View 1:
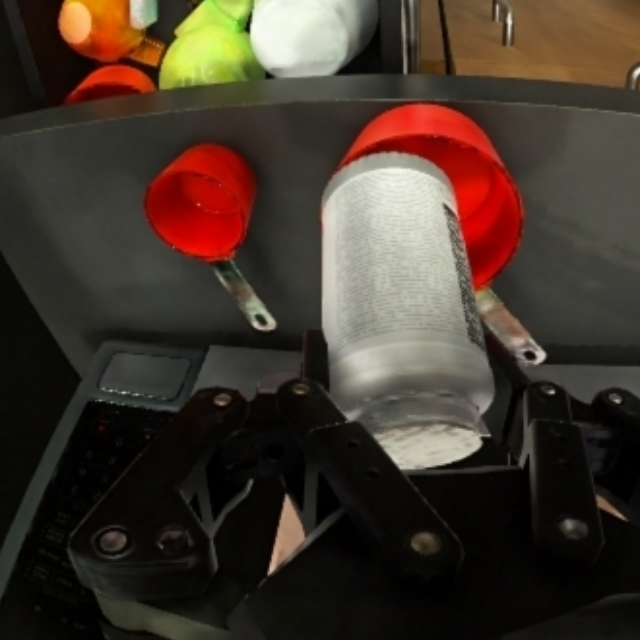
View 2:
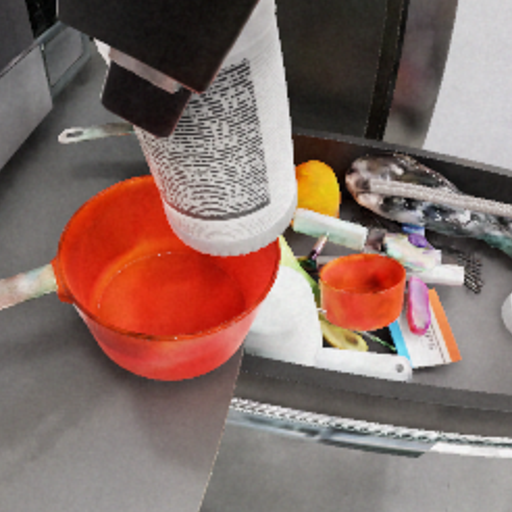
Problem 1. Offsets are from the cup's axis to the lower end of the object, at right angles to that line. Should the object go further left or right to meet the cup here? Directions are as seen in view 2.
left

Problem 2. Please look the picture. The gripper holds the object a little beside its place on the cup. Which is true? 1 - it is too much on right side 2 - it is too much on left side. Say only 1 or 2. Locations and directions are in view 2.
1

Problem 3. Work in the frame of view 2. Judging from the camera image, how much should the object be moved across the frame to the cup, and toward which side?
26.4 mm toward the left

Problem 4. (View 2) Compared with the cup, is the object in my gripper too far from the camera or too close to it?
It's too far from the camera.

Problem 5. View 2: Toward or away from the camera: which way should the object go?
Toward the camera

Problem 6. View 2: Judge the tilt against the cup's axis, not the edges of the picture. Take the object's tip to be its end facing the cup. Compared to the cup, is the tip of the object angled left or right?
Right.

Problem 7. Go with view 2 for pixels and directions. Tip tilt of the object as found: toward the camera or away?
As found, the tip is tilted 6° away from the camera.

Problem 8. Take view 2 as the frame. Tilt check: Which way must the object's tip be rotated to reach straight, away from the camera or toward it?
The tip must be rotated 6° toward the camera.
